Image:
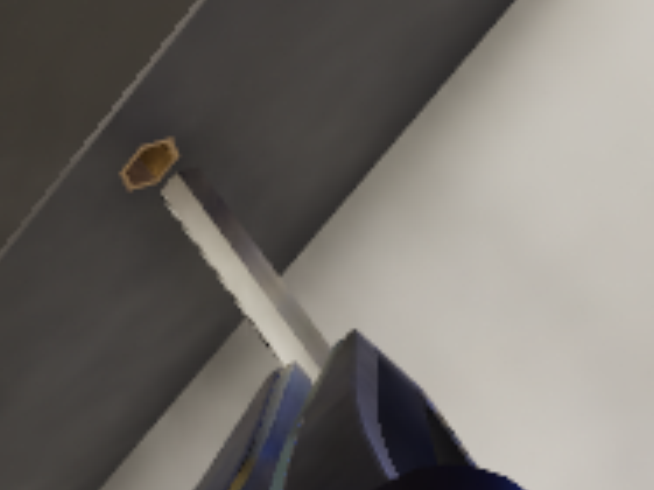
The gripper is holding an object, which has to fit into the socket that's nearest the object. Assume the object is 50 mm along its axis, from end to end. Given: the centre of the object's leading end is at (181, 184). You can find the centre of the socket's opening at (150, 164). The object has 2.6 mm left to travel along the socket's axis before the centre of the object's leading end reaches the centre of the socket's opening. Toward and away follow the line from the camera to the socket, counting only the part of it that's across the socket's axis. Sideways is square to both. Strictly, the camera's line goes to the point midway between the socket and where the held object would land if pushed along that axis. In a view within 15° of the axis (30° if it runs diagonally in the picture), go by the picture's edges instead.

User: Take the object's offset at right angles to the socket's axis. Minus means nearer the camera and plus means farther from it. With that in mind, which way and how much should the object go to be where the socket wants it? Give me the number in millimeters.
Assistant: -2.8 mm

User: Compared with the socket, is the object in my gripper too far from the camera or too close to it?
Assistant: It's too far from the camera.

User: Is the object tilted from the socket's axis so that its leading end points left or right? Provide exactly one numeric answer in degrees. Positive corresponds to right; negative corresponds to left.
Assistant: 3.2

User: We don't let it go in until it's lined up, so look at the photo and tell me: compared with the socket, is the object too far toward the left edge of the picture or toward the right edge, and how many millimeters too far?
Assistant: Toward the right edge, 1.2 mm

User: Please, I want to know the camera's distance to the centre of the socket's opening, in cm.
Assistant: 18.3 cm

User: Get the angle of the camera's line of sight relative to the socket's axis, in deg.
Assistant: 57.7°

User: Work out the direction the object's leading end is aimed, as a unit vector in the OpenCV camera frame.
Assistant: [-0.51, -0.67, 0.54]

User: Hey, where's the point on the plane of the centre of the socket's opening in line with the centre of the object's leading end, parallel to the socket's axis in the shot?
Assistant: (167, 168)
